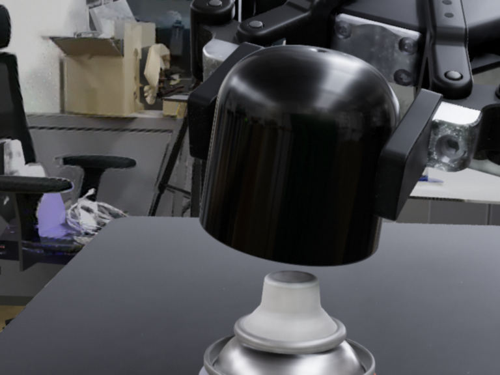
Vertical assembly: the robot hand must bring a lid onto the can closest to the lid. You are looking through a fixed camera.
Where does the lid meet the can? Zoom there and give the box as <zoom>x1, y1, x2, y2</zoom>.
<zoom>110, 50, 420, 360</zoom>
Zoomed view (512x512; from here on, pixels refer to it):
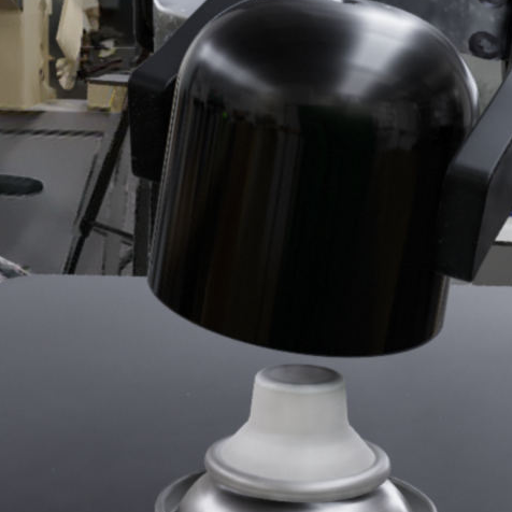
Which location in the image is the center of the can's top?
x=300, y=373
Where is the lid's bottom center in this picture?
x=294, y=294
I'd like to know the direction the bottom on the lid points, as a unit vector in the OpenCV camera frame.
[-0.14, 0.94, 0.31]
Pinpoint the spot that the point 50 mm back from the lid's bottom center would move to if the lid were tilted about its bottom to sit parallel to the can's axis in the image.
x=303, y=11
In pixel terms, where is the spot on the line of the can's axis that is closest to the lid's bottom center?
x=302, y=306
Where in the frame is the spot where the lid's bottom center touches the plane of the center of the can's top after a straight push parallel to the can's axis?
x=292, y=359
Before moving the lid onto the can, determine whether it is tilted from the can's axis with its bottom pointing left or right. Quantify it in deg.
left, 7°
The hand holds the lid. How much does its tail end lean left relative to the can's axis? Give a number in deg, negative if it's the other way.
-7
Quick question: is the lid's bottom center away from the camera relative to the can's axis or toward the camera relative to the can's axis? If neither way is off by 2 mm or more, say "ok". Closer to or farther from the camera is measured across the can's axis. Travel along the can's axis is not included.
away
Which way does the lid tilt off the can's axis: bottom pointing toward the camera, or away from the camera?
away
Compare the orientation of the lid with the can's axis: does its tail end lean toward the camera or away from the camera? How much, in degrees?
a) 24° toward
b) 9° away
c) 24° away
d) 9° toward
d
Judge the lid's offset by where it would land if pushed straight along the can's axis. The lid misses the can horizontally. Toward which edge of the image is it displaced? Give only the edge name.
left
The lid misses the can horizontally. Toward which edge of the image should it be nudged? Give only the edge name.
right
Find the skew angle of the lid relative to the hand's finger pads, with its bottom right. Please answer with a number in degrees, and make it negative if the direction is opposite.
+2
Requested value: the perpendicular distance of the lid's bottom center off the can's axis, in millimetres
10 mm
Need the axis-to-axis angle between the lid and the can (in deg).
12°
